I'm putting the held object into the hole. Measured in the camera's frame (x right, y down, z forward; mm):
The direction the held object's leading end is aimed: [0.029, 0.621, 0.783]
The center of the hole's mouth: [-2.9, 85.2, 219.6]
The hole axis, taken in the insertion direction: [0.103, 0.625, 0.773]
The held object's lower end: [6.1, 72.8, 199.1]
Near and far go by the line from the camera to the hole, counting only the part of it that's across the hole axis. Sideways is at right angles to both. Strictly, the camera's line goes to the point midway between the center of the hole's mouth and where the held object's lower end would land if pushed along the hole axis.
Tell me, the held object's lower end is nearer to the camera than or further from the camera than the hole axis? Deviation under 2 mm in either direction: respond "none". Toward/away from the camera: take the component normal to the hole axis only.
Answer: nearer
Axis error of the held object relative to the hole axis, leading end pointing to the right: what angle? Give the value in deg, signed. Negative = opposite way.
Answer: -4
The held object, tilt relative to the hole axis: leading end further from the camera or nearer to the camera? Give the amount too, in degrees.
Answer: further, 2°
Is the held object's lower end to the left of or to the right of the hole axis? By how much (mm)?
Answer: right, 10.0 mm
